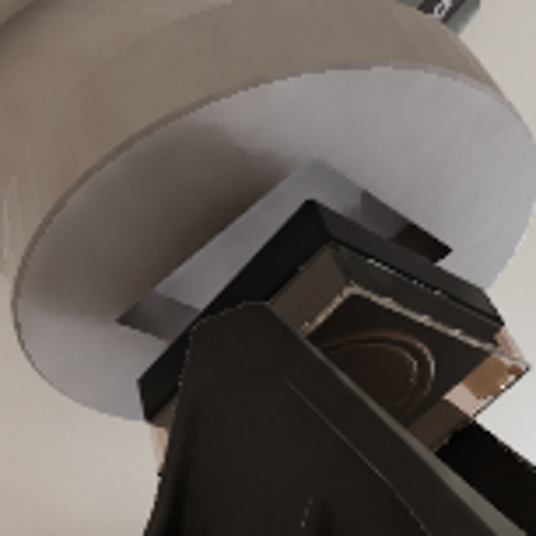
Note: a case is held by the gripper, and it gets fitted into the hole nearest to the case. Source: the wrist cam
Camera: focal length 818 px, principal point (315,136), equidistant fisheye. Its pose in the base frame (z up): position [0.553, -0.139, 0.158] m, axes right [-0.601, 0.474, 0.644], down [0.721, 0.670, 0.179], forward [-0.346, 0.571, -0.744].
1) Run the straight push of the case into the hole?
Not yet. Tilt the case's rear end 9° farther from the camera, pivoting on its leading end. Roll it 6° clockwise, as seen from its rear end. Move the case 2 mm farther from the camera. Then push it straight in.
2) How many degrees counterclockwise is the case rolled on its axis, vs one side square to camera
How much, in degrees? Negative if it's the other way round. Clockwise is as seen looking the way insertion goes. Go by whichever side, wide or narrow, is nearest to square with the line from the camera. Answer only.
33
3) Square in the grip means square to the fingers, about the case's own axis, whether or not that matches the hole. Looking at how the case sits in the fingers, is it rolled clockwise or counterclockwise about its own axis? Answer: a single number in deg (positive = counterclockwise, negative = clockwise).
6
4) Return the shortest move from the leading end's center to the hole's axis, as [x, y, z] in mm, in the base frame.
[0.3, 1.6, -0.6]
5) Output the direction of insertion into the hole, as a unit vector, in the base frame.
[-0.51, -0.22, -0.83]
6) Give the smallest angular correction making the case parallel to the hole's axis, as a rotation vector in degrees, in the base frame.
[-8, 2, 4]
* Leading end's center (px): (316,335)
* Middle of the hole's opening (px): (294,286)
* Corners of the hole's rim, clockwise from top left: (113,321), (314,155), (455,250), (281,378)
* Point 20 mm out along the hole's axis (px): (336,386)
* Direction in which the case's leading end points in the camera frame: [-0.30, -0.55, 0.78]
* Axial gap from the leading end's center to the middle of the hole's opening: 11 mm
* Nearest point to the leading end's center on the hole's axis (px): (317,340)
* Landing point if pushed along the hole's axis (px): (293,280)
